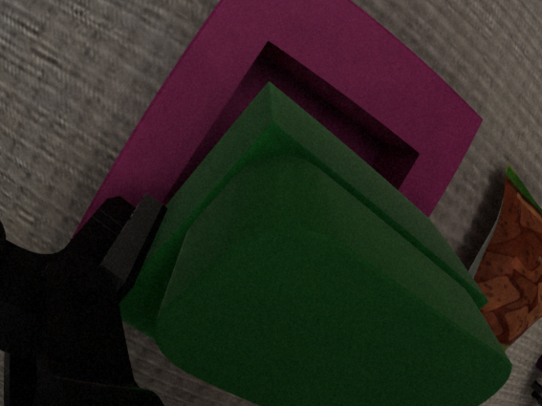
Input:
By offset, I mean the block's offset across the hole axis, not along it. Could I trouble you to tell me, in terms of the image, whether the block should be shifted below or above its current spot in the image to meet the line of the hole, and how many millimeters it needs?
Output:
Above, 11 mm
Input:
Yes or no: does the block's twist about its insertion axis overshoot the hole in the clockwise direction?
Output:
Yes
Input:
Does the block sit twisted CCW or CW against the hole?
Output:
It sits twisted 5° CW.
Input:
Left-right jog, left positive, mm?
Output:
-7 mm
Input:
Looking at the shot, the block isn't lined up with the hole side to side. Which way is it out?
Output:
Left
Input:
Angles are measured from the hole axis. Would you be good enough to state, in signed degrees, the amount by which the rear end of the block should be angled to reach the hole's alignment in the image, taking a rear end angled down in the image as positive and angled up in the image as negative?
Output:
-11°
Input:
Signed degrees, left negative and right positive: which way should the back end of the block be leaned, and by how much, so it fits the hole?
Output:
+10°
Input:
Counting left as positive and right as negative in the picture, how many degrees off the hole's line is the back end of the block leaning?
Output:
10°
